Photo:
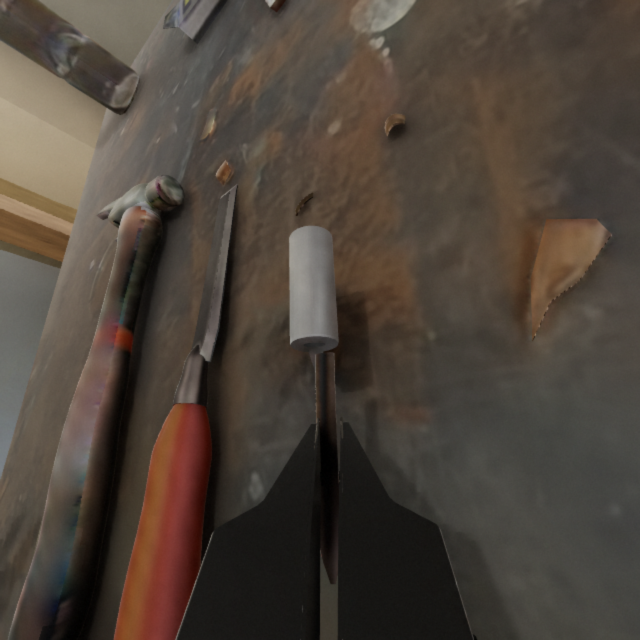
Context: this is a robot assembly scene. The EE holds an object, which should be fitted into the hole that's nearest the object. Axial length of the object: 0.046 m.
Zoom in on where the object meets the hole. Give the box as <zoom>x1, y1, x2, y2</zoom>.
<zoom>220, 320, 420, 520</zoom>
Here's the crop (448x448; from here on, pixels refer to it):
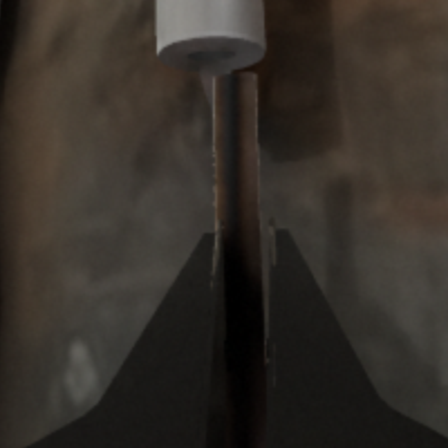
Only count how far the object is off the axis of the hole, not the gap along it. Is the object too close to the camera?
Yes.
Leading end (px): [234, 74]
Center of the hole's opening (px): [211, 55]
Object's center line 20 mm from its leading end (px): [242, 272]
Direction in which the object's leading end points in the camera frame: [-0.03, -0.93, 0.37]
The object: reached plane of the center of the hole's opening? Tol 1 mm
No
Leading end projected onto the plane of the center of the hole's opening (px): [232, 37]
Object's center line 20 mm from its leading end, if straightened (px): [243, 271]
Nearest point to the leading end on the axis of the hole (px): [212, 91]
